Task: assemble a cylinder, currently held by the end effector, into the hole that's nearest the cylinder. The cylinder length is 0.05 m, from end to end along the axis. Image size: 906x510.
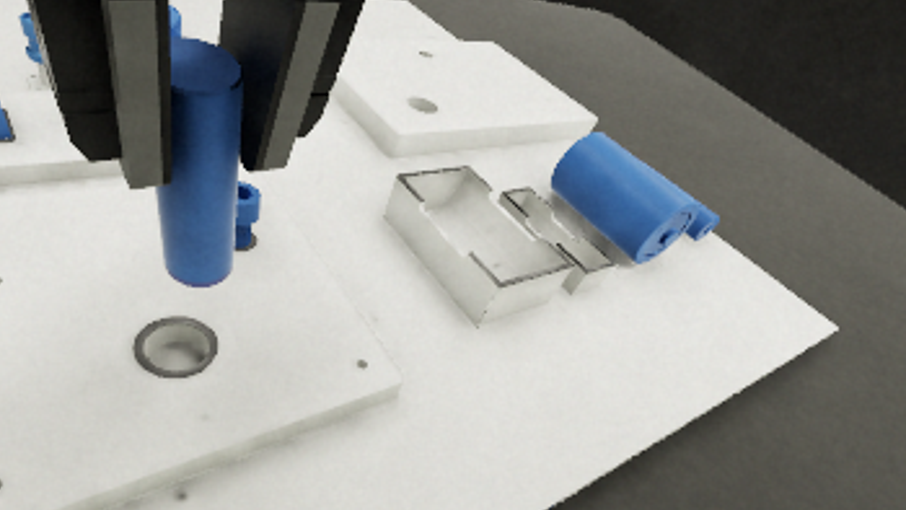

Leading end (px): [199, 263]
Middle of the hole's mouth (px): [177, 345]
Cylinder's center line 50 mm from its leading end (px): [196, 65]
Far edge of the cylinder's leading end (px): [197, 238]
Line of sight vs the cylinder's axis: 40.1°
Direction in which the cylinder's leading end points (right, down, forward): [-0.26, 0.53, 0.81]
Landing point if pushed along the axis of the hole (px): [200, 331]
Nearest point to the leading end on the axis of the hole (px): [171, 276]
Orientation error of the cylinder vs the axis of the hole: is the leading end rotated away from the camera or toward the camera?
Away
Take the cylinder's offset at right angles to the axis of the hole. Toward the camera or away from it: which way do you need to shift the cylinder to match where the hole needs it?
Toward
